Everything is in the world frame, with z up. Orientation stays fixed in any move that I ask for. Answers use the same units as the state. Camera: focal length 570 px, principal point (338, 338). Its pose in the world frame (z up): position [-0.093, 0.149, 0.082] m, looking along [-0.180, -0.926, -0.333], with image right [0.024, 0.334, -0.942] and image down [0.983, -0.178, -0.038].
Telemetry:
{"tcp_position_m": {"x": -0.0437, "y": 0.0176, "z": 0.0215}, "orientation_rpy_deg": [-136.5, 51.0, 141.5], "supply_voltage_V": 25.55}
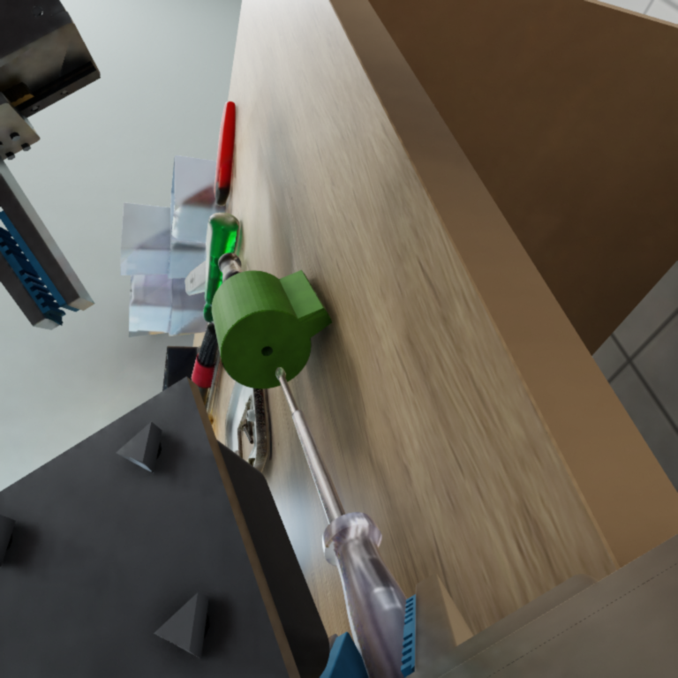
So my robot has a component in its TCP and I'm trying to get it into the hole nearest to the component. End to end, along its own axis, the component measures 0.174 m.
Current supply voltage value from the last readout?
25.55 V

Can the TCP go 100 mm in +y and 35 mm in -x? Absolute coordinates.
{"x": -0.0787, "y": 0.1176, "z": 0.0215}

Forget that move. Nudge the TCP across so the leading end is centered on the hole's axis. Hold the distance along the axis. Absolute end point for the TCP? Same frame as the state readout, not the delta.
{"x": -0.0456, "y": 0.0192, "z": 0.0252}
